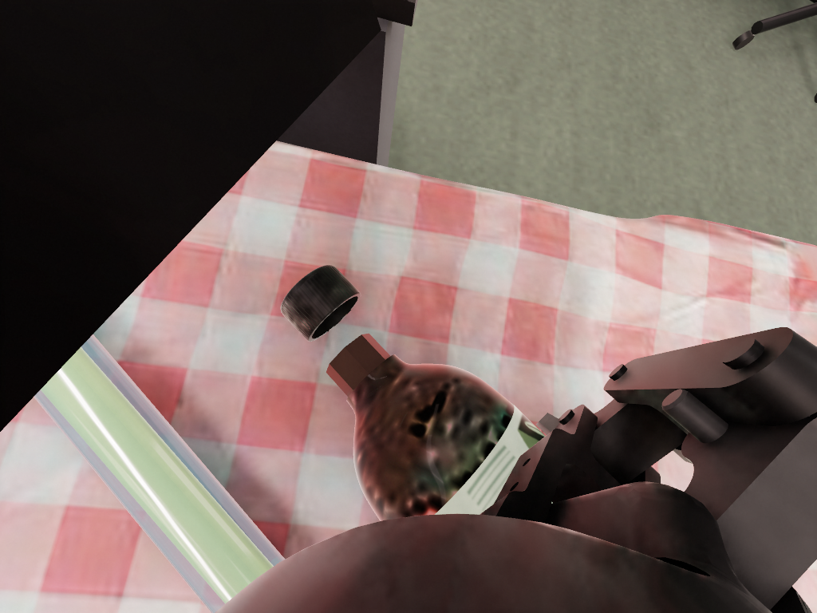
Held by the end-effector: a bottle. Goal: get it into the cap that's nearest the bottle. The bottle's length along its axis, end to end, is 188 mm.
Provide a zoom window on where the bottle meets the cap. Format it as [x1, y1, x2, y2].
[260, 260, 510, 510]
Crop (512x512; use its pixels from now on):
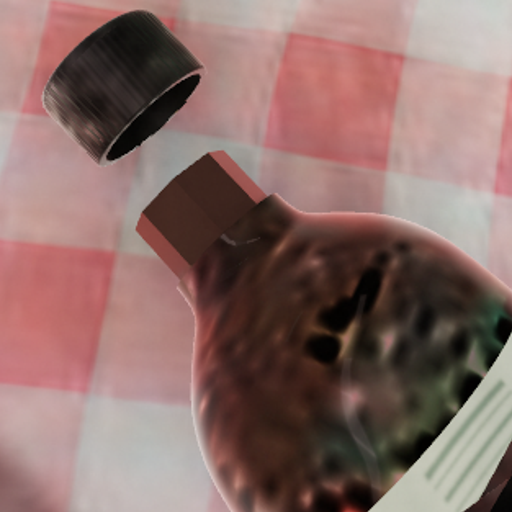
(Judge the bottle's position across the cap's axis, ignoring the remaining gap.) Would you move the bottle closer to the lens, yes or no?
Yes
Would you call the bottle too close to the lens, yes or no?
No
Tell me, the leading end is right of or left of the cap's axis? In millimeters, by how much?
left, 6 mm
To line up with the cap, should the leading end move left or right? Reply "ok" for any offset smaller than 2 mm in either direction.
right
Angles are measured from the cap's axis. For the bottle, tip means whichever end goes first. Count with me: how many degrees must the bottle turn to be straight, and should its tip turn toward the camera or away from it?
6.4 degrees, toward the camera.
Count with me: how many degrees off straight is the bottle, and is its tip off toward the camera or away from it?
6.4 degrees, away from the camera.
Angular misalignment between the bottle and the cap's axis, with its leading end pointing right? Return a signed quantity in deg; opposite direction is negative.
+0.5
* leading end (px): (179, 188)
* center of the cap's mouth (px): (154, 117)
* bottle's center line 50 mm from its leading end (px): (356, 378)
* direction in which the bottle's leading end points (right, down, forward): [-0.70, -0.69, 0.18]
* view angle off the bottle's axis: 78.2 degrees
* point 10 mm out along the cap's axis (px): (189, 153)
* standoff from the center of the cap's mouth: 13 mm
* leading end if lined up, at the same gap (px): (201, 166)
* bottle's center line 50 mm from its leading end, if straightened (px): (354, 371)
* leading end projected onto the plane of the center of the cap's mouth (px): (134, 141)
